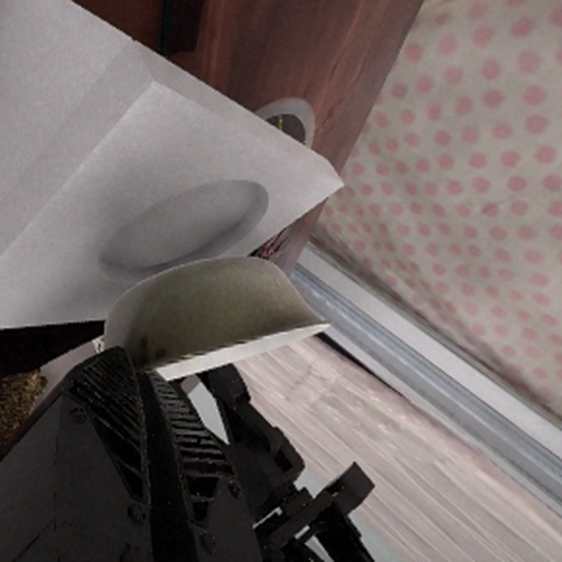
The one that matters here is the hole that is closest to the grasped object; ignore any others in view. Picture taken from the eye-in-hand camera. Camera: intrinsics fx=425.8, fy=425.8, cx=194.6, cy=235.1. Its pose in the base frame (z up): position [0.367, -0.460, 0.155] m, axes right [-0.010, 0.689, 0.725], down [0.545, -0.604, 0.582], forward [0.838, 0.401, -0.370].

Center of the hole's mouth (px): (186, 238)
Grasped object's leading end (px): (189, 277)
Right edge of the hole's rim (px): (269, 200)
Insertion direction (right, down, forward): [-0.40, -0.82, 0.40]
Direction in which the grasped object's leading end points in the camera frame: [-0.27, -0.90, 0.34]
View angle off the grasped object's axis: 75.4°
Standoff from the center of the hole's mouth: 1.50 cm
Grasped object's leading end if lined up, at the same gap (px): (199, 265)
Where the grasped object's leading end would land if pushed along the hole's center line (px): (177, 251)
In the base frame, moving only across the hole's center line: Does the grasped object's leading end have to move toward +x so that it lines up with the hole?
No
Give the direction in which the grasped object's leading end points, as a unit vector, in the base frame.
[-0.20, 0.49, -0.84]
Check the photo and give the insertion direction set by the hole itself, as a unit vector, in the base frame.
[-0.11, 0.38, -0.92]
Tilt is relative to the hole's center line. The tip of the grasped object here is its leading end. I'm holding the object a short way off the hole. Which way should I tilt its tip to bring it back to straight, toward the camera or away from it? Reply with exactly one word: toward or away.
away
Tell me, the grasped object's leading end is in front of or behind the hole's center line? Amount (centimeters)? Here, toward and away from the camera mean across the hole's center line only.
Unclear from this view: somewhere between 0.80 cm behind and 1.80 cm behind. A closer look or another angle would help.
